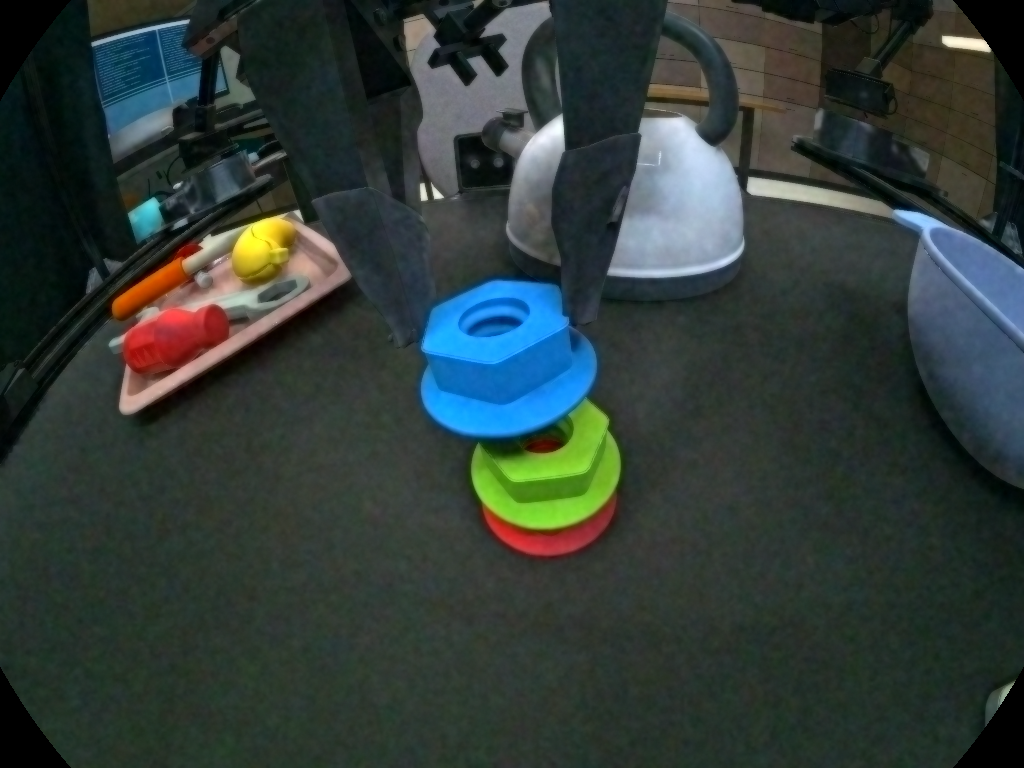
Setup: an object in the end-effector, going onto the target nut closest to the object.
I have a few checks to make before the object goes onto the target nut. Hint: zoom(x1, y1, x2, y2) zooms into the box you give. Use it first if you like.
zoom(410, 230, 700, 520)
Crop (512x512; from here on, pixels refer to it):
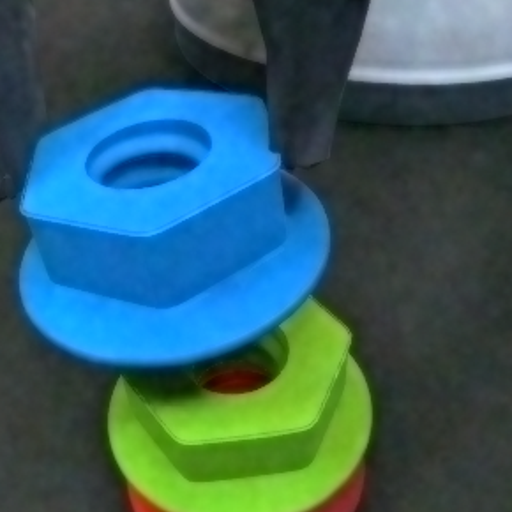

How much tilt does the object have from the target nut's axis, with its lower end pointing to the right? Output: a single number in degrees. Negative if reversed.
4

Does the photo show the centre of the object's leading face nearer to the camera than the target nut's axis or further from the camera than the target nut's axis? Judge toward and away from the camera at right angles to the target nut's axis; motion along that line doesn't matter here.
Further

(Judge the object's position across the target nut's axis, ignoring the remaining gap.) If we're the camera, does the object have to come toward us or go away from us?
toward us

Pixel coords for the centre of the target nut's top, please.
[233, 348]

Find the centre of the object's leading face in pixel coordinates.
[172, 252]

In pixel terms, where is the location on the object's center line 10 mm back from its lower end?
[153, 176]

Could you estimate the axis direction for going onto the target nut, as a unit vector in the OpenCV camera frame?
[0.11, 0.72, 0.69]

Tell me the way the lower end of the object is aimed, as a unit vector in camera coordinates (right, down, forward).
[0.18, 0.74, 0.64]

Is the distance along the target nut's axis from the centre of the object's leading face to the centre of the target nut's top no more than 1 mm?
No

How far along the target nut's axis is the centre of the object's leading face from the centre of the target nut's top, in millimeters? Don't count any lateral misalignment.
11.6 mm

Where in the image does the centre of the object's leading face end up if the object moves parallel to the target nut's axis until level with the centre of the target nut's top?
[184, 323]

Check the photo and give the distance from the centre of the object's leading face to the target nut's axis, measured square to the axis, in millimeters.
7.3 mm
